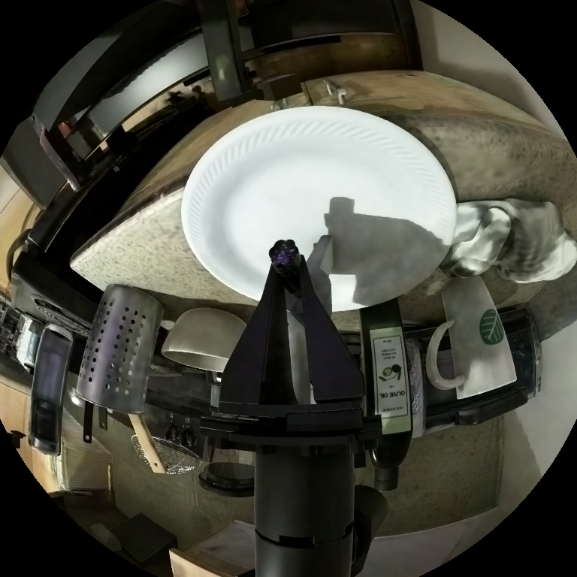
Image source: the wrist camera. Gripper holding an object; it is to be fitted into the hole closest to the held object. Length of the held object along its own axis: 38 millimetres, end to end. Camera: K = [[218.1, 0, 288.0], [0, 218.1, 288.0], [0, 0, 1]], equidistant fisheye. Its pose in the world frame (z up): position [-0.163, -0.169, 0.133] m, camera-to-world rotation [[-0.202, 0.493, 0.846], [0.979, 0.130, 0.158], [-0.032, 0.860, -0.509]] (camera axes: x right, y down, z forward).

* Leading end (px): (294, 282)
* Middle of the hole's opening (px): (302, 287)
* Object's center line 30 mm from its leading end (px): (286, 259)
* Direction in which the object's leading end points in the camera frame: [0.18, 0.39, 0.90]
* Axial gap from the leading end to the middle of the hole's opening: 11.1 mm
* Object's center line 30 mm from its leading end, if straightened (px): (285, 253)
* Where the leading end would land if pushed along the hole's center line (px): (297, 291)

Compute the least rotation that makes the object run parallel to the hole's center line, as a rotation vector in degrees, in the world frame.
[3, -7, 1]

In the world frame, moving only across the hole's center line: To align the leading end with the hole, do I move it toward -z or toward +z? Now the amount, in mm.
-z, 2.8 mm

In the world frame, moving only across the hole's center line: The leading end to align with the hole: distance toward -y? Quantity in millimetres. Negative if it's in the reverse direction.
-3.4

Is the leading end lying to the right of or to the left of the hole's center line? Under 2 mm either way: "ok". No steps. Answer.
Left

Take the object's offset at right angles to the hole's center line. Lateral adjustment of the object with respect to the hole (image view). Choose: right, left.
Right

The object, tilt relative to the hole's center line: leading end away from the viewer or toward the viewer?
Away

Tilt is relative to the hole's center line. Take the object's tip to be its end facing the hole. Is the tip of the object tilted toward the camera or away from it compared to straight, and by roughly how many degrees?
Away from the camera, 8°

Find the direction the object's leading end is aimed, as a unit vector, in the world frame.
[0.92, 0.37, -0.13]

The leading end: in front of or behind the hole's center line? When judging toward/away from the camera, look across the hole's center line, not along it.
In front

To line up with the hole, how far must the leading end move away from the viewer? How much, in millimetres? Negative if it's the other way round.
1.8
